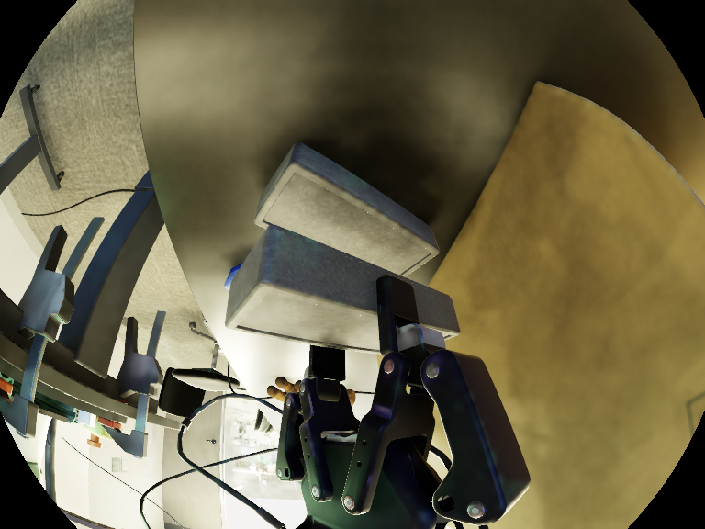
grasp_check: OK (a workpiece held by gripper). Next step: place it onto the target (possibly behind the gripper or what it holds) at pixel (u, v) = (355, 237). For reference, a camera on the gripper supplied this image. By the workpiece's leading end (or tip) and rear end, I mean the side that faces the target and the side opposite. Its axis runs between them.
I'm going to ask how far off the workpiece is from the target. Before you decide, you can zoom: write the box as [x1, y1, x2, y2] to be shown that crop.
[170, 20, 570, 420]
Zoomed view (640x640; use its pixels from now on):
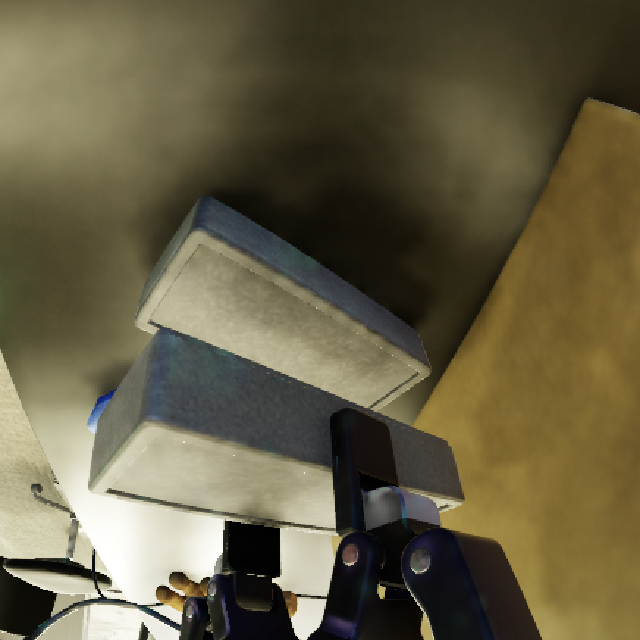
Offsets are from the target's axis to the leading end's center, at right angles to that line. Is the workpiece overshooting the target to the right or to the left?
left
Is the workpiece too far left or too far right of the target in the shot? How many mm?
Left, 3.6 mm
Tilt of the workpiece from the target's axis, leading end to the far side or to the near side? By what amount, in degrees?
5° to the near side
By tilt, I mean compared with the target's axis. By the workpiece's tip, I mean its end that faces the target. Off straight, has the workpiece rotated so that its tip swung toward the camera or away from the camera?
Toward the camera
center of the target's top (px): (297, 348)
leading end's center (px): (296, 430)
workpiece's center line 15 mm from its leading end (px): (300, 469)
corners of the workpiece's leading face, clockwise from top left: (161, 320), (449, 440), (363, 483), (99, 413)
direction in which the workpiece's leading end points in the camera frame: [-0.08, -0.83, 0.55]
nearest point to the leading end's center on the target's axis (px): (306, 429)
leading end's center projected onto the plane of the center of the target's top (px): (288, 349)
